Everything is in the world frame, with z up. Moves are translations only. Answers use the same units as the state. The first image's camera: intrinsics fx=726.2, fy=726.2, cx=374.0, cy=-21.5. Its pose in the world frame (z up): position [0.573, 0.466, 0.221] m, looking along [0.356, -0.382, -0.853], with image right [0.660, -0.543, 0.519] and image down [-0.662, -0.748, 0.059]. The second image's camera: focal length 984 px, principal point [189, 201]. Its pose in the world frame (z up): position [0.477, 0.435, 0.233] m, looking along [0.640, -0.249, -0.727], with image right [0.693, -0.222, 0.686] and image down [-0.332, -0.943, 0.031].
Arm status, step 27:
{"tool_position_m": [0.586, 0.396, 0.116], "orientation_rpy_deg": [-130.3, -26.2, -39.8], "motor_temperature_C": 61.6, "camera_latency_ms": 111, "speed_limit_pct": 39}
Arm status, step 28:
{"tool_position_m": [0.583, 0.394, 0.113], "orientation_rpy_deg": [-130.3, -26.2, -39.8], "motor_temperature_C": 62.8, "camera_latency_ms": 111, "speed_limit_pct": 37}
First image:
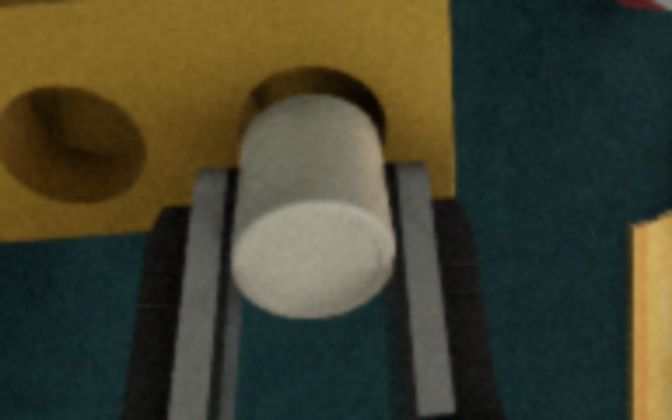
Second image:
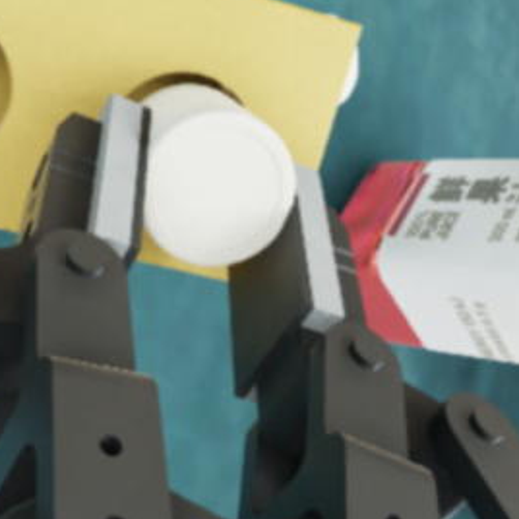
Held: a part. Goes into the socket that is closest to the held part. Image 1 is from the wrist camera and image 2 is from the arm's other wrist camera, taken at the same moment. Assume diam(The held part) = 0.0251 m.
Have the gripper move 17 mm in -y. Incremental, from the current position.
[0.000, -0.017, 0.000]

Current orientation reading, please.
[-130.3, -26.2, -39.8]

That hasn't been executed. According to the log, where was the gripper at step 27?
[0.586, 0.396, 0.116]
